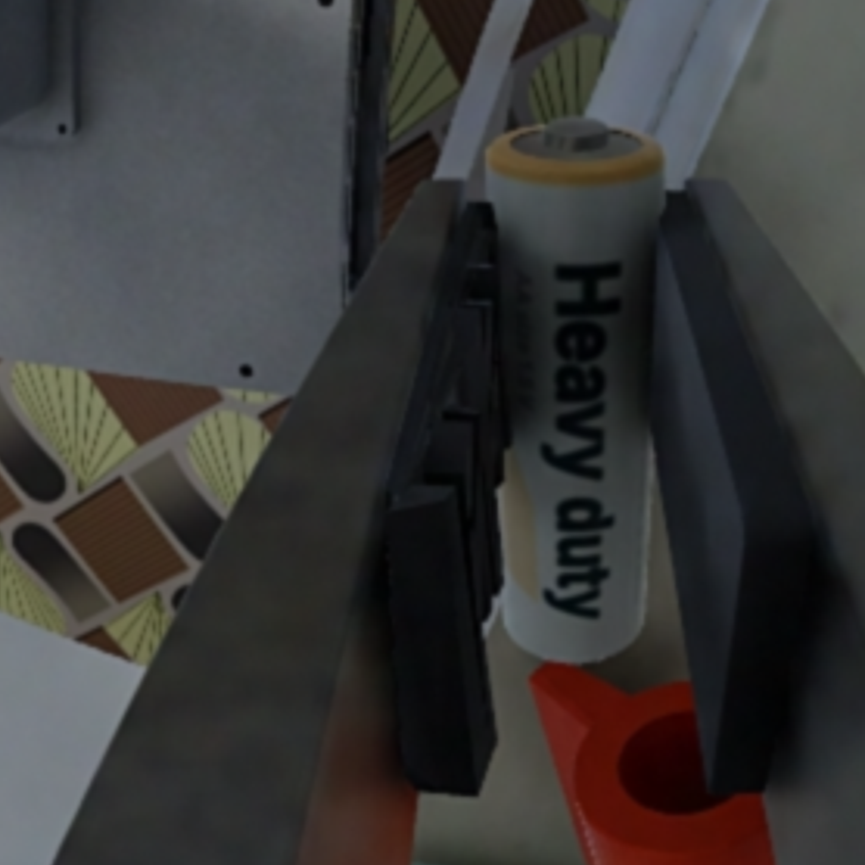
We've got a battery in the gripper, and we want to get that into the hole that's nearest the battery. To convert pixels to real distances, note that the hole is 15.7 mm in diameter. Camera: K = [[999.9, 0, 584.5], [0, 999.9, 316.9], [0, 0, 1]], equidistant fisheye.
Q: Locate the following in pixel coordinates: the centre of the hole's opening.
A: (685, 760)
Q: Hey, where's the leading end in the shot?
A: (573, 620)
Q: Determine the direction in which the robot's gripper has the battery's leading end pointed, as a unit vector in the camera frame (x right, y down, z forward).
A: [-0.01, 0.91, 0.42]
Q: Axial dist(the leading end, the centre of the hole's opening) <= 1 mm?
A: No
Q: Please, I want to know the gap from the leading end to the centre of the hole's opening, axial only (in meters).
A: 0.0225
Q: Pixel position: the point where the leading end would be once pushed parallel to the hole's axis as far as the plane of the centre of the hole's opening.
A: (609, 760)
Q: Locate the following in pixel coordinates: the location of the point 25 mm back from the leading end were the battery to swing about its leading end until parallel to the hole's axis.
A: (522, 410)
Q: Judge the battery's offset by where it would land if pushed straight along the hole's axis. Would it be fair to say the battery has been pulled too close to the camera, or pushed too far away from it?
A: pushed
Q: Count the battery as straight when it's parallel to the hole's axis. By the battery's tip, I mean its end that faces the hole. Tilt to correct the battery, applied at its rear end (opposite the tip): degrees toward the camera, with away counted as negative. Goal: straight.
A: -2°
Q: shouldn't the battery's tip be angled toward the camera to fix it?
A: yes
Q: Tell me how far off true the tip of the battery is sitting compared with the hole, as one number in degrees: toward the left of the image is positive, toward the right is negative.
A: 10°
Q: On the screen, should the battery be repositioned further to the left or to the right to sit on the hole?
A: It should be repositioned further to the right.
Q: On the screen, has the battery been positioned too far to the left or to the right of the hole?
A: It has been positioned too far to the left.
